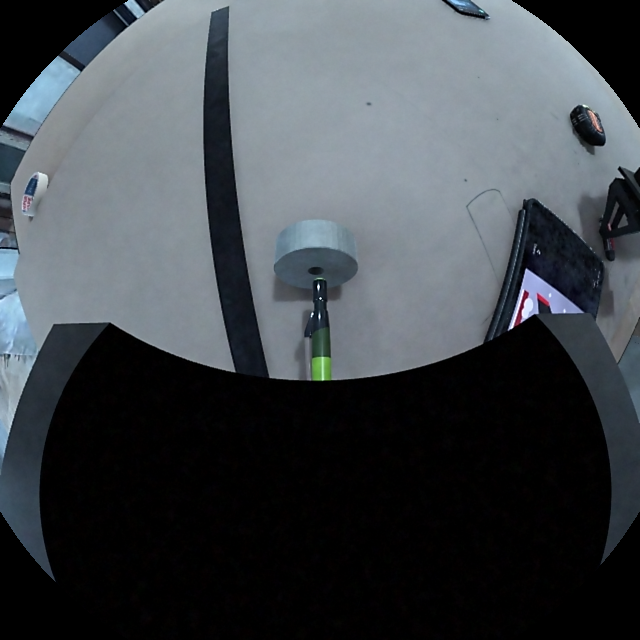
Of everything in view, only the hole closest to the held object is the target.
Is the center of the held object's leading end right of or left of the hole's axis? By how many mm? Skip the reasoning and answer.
2 mm right
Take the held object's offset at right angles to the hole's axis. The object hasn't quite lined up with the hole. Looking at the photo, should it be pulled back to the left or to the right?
It should be pulled back to the left.
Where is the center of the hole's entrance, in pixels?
(316, 270)
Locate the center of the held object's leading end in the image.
(319, 279)
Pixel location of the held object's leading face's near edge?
(319, 277)
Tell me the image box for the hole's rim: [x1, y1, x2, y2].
[307, 266, 324, 274]
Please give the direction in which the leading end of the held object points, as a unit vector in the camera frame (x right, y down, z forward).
[-0.02, -0.95, 0.32]
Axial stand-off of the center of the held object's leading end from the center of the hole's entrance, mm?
7 mm
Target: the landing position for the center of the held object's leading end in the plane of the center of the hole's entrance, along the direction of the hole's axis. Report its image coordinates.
(319, 270)
